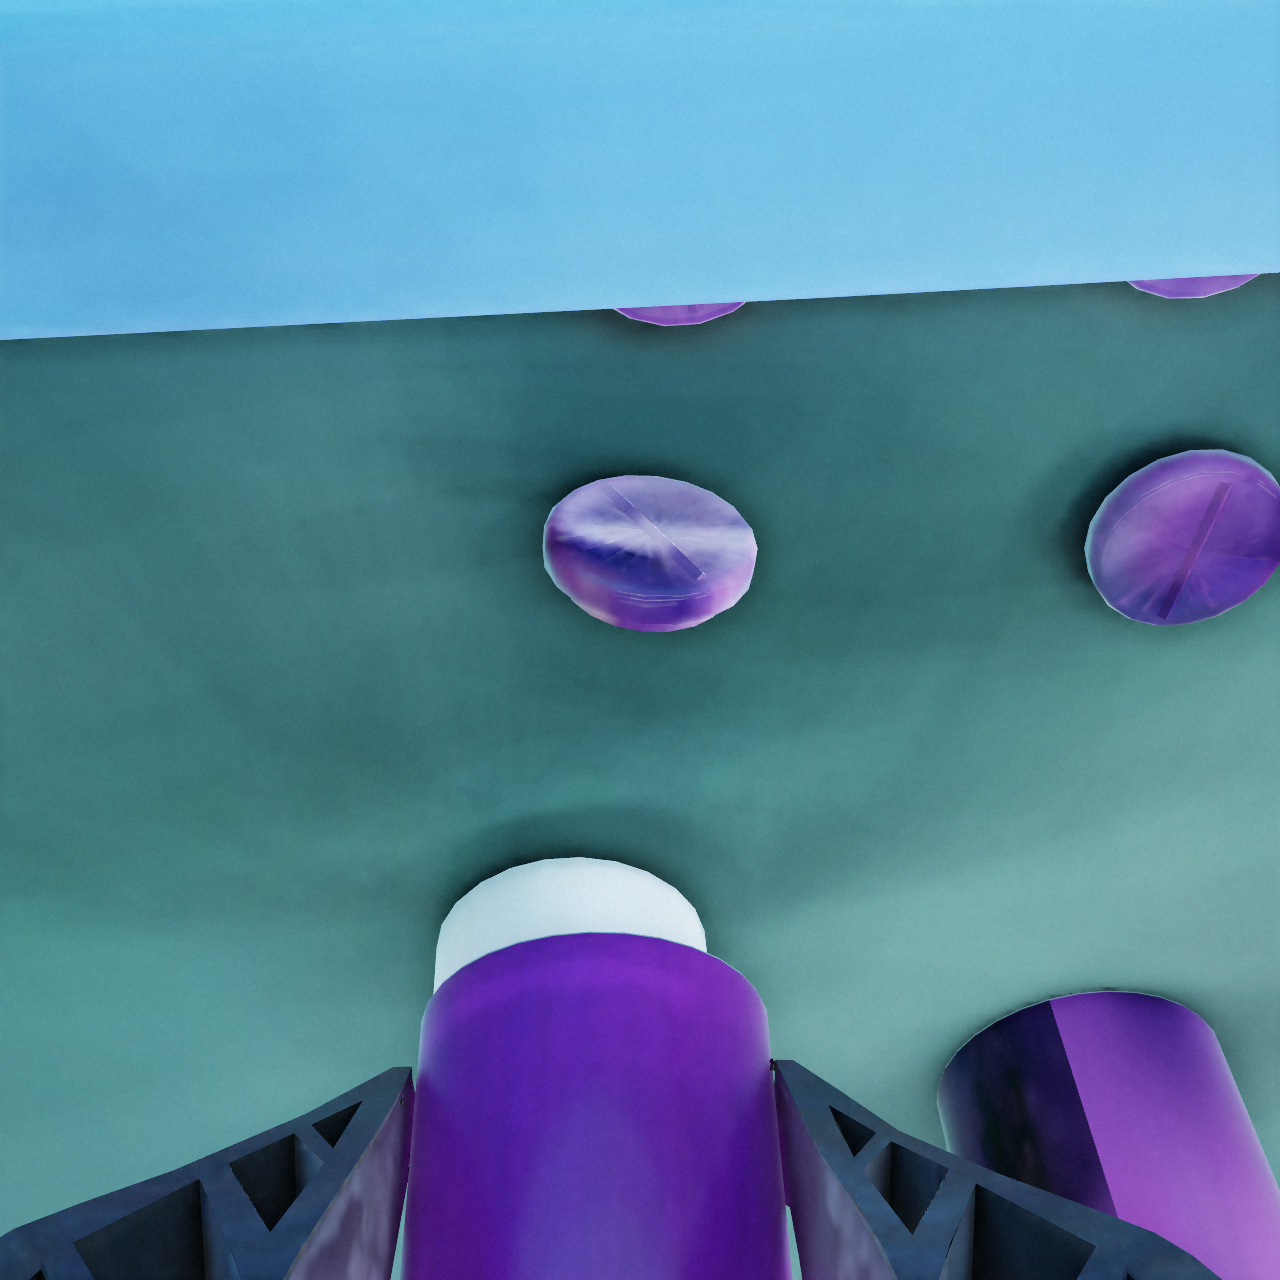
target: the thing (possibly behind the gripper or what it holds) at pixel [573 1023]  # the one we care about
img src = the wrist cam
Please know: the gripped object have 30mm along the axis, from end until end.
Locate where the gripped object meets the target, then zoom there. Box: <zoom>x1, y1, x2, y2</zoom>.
<zoom>360, 720, 920, 1280</zoom>
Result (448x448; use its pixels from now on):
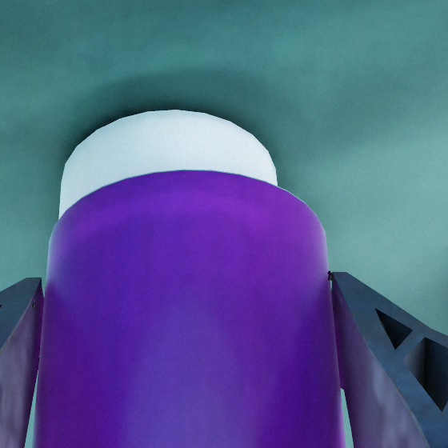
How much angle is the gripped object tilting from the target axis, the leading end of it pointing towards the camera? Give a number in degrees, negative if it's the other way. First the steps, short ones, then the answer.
If it were straight, the gripped object would be seen about 53° from end-on
It's seen about 59° from end-on
Its back end leans 59 - 53 = 6° away from the camera, so its leading end points towards the camera
Answer: 6
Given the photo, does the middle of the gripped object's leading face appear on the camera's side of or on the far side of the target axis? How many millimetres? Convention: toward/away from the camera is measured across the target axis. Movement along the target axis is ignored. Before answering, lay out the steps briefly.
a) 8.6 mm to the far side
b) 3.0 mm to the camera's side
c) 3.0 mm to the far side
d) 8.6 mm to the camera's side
Leading end at (188, 246), target at (170, 243)
Gap along the axis ≈ 2.7 mm
Pushed straight on, it lands at (187, 224)
Its miss has a component of 18.2 px towards the camera
Scale that way ≈ 6.14 px/mm
Offset = 18.2 / 6.14 = 3.0 mm
Answer: b
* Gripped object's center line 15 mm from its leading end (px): (189, 394)
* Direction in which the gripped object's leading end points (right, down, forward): [-0.03, -0.71, 0.71]
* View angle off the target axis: 53°
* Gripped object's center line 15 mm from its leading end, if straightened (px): (192, 385)
